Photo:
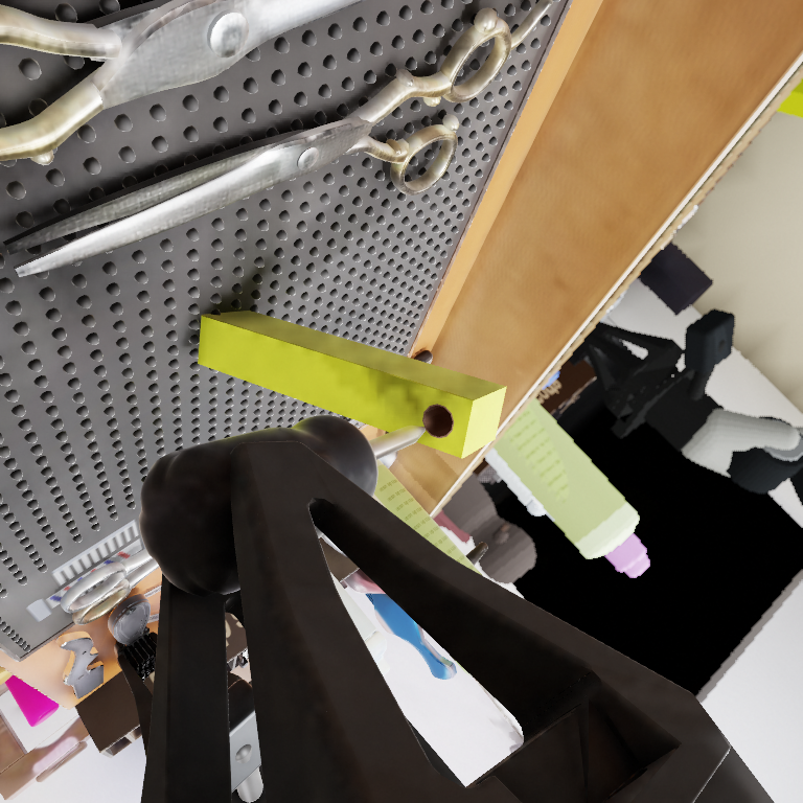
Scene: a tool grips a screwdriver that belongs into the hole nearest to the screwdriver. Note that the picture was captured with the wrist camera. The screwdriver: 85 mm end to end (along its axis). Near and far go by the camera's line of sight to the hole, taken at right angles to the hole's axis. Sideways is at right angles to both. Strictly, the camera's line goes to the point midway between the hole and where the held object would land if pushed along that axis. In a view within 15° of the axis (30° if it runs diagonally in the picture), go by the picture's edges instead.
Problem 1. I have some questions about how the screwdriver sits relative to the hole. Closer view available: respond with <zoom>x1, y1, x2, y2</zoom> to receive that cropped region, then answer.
<zoom>340, 360, 470, 490</zoom>
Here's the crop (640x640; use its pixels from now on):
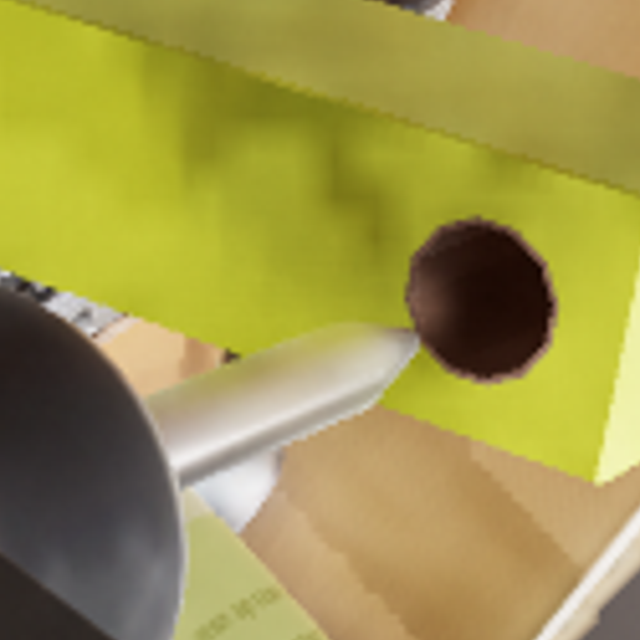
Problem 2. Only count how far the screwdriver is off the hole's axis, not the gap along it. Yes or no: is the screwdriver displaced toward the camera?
No
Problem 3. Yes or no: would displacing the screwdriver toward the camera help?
Yes
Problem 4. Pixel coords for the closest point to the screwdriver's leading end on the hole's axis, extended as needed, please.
(467, 308)
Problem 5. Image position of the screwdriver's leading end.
(409, 340)
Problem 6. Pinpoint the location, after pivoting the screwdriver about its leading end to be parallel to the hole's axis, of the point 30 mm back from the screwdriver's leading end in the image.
(106, 477)
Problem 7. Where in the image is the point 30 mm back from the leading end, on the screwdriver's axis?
(108, 466)
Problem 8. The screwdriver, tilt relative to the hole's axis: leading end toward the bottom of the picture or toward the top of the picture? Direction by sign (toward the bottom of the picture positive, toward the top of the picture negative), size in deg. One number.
1
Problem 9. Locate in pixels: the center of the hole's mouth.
(481, 301)
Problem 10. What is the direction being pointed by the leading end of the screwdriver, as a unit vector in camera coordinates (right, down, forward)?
[0.49, -0.16, 0.86]
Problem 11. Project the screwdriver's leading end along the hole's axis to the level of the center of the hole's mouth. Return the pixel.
(424, 333)
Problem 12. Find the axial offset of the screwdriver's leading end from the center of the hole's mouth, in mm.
2 mm
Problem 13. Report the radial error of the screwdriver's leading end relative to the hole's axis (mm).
4 mm
